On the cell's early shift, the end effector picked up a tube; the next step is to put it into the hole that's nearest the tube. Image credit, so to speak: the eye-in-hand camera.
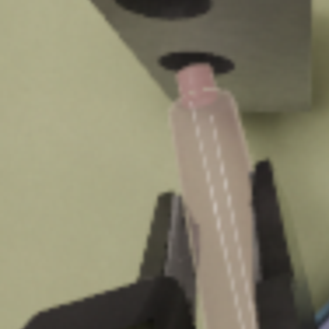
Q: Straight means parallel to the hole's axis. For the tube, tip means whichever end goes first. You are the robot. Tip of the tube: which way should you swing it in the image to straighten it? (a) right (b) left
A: a
